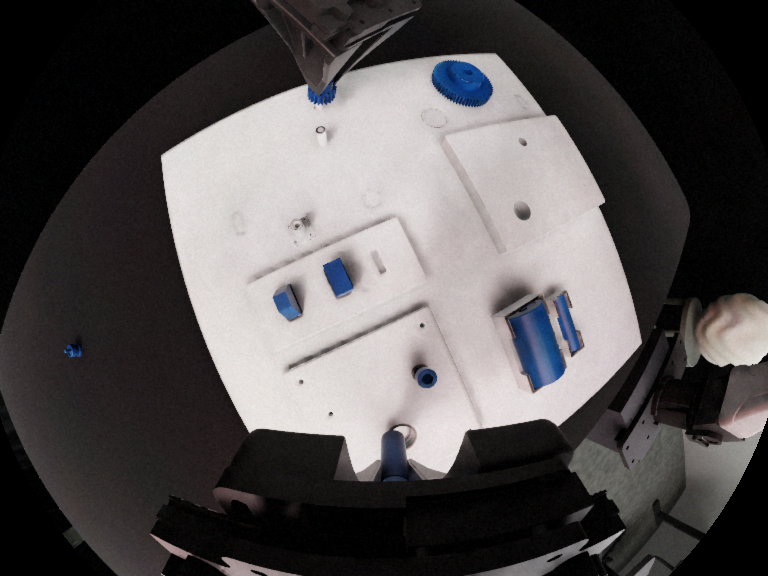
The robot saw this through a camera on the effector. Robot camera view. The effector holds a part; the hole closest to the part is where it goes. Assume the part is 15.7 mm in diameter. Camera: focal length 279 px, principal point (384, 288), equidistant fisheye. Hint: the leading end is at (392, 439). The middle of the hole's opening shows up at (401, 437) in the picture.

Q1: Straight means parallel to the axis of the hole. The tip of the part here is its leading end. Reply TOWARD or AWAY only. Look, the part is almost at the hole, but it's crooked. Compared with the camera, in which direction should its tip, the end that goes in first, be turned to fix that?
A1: AWAY
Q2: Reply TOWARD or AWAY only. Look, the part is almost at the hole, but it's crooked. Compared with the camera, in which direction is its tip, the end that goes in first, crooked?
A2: TOWARD
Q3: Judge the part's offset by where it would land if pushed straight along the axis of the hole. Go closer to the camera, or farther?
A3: Farther.
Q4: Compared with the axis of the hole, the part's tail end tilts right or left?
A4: left
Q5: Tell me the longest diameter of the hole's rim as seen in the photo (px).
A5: 26 px
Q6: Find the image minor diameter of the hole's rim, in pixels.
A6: 22 px
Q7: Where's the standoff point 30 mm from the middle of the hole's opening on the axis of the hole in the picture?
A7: (410, 457)
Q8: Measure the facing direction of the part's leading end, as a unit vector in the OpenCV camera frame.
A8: [0.01, -0.01, 1.00]
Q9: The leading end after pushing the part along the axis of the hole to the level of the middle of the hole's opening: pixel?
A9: (390, 433)
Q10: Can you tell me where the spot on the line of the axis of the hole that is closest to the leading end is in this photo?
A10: (404, 443)
